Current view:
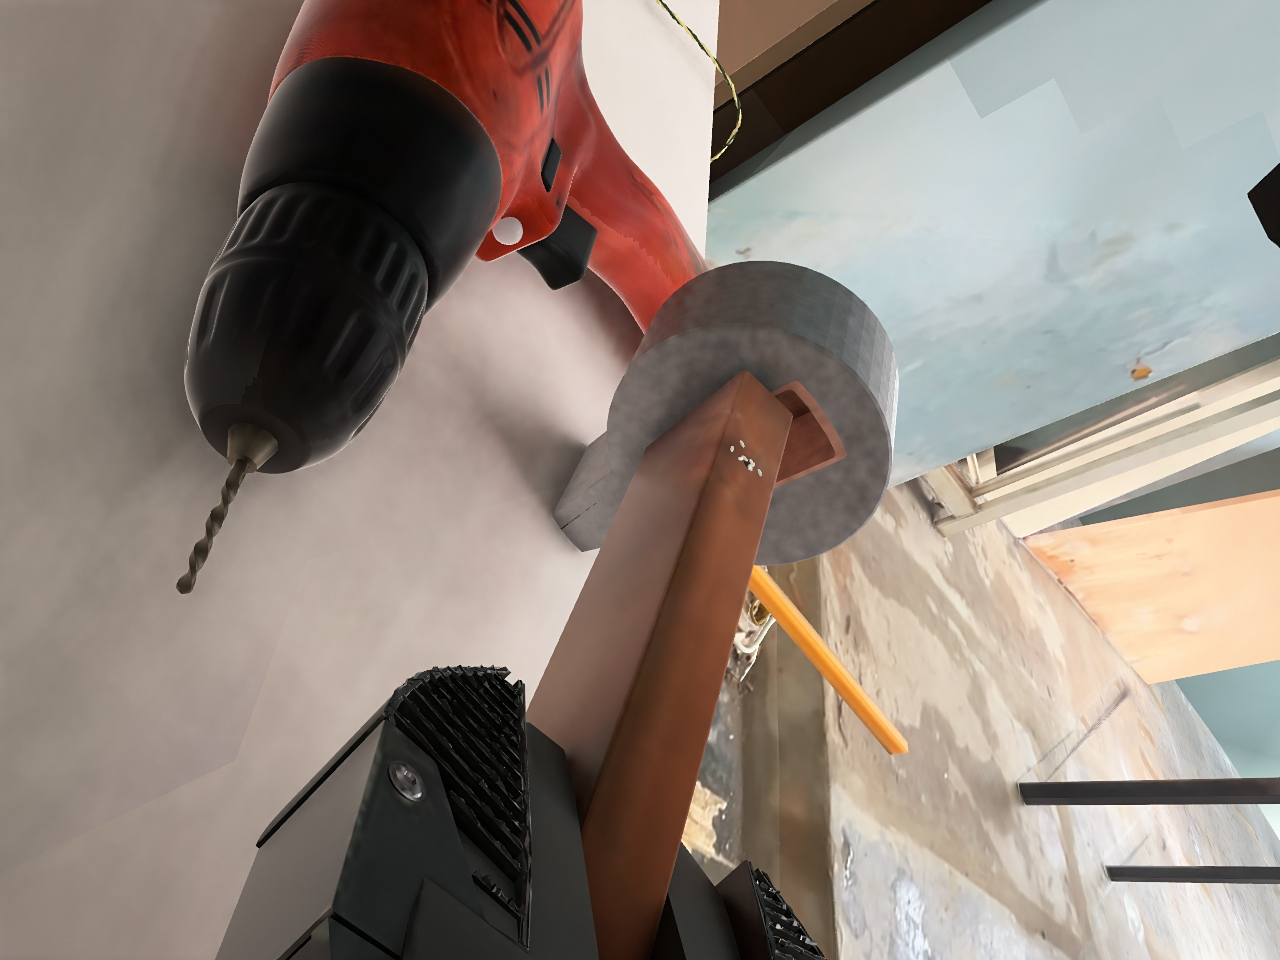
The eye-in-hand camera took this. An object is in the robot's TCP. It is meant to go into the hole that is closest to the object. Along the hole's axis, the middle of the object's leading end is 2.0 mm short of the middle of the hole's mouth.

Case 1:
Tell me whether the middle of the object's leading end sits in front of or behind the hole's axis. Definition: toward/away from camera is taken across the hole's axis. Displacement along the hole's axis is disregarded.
in front
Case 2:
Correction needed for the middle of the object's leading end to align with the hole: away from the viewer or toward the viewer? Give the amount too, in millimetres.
5 mm away
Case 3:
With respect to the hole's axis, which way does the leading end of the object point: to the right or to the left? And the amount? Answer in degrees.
1 deg right
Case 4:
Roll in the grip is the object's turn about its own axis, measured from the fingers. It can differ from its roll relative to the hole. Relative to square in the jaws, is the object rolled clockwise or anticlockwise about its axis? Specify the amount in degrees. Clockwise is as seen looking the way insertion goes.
1 deg clockwise
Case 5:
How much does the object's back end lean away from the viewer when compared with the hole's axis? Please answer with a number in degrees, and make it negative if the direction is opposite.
1
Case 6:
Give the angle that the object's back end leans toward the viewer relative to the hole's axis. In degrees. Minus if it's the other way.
-1
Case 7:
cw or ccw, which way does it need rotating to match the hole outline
cw
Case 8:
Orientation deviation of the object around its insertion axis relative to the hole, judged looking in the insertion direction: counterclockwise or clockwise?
counterclockwise
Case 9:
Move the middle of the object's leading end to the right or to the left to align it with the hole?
right
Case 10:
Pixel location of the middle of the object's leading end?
[716, 433]
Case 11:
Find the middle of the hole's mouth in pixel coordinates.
[744, 454]
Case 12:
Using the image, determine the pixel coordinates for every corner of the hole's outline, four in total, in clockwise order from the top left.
[653, 453], [794, 386], [840, 454], [700, 515]
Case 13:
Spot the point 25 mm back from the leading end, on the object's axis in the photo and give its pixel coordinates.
[697, 486]
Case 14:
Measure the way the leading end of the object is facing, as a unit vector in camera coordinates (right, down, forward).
[0.25, -0.57, 0.79]
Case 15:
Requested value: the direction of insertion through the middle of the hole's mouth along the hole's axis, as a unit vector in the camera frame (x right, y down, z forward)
[0.24, -0.56, 0.79]
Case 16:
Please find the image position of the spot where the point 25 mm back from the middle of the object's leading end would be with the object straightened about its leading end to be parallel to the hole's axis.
[698, 486]
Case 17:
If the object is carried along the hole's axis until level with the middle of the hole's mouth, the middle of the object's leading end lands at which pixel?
[718, 429]
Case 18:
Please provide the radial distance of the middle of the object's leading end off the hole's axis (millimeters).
10
